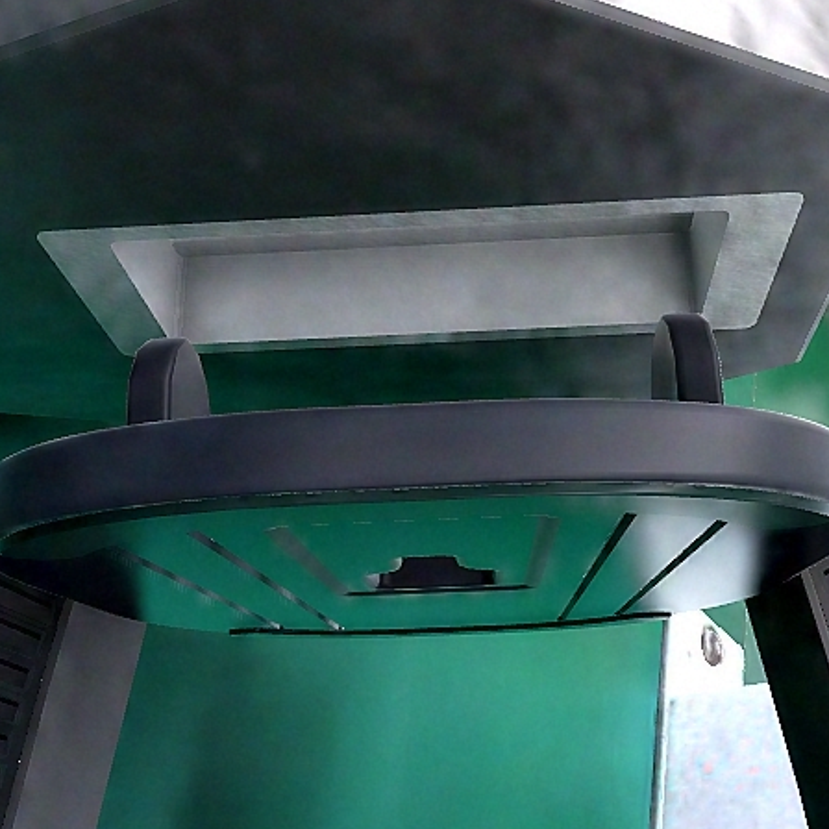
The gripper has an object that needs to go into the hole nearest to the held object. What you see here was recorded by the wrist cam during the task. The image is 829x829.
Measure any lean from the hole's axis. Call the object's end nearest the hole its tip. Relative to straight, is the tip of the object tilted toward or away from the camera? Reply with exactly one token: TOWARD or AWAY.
TOWARD
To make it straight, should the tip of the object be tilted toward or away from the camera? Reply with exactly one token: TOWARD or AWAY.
AWAY
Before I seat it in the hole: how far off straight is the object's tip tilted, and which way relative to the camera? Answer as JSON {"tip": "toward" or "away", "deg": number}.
{"tip": "toward", "deg": 7.5}
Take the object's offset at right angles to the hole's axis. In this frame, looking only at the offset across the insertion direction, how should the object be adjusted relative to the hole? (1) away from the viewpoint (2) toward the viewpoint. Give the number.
1
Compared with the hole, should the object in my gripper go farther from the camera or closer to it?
It should go farther from the camera.
